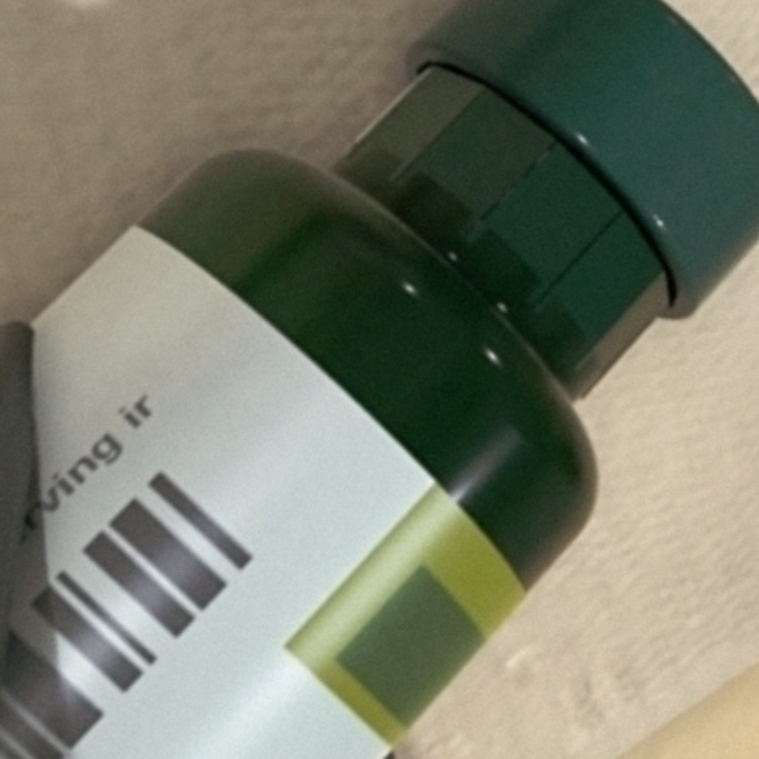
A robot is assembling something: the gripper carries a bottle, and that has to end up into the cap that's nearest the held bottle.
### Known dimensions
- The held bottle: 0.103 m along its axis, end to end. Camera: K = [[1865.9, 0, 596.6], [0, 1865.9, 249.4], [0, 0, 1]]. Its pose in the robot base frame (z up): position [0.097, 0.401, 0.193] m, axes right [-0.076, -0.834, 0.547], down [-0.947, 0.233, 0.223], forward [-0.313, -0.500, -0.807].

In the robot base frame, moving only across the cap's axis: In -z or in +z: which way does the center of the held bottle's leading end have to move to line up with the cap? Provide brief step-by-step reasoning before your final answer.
Move right ≈ 0.0 mm, along [-0.72, -0.47, 0.52]
Move away from the camera ≈ 2.3 mm, along [-0.43, -0.28, -0.86]
z: 0.0 × 0.52 + 2.3 × -0.86 = -2.0 mm
=> -z
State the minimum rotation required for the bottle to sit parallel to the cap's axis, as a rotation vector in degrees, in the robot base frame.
[0, 0, 1]
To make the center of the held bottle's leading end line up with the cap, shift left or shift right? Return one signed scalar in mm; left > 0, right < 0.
0.0
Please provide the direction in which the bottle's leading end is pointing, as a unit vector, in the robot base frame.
[0.54, -0.84, -0.01]
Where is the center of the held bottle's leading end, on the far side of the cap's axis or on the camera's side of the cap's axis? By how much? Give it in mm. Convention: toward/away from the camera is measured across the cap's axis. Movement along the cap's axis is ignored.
2.3 mm to the camera's side
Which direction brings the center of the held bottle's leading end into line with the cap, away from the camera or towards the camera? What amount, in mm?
2.3 mm away
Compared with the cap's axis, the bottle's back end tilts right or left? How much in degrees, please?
0 degrees
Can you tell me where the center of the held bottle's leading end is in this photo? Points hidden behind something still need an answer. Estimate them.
[540, 191]
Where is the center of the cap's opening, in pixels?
[544, 188]
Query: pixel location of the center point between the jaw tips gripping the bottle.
[162, 551]
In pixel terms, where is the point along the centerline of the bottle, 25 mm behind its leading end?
[364, 377]
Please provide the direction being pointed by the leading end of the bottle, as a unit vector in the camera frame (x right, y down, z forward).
[0.66, -0.71, 0.26]
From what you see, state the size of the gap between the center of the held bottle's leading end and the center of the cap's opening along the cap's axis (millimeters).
1.1
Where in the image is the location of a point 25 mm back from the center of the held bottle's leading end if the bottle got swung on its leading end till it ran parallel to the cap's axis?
[364, 378]
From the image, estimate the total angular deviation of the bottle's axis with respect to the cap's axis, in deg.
1
